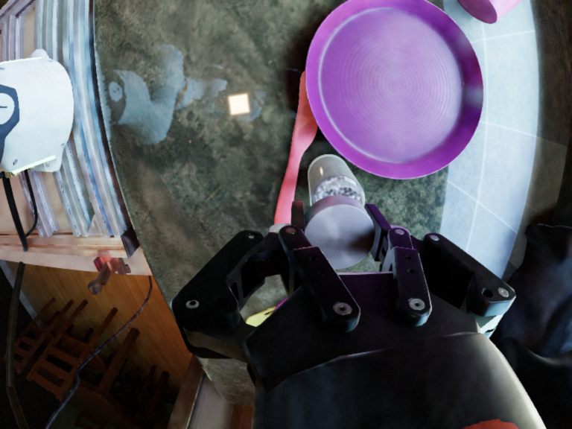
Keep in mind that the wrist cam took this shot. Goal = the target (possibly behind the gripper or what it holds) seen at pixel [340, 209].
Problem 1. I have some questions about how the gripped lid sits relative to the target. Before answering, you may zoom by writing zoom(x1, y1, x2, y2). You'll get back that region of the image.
zoom(260, 150, 390, 280)
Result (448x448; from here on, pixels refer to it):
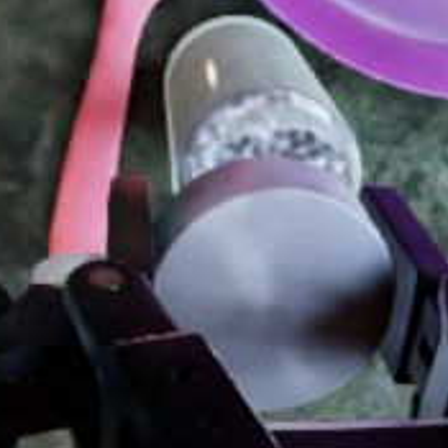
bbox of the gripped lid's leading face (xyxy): [141, 155, 374, 366]
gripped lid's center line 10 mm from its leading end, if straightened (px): (267, 295)
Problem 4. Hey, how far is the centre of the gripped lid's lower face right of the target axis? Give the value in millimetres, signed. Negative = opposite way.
-6.4
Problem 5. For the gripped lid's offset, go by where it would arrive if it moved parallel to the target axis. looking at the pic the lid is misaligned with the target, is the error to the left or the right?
to the left
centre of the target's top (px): (276, 205)
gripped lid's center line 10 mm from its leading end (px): (269, 294)
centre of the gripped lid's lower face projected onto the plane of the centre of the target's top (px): (245, 207)
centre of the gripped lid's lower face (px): (260, 267)
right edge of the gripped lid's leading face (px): (372, 231)
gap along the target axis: 26.2 mm
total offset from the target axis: 6.6 mm
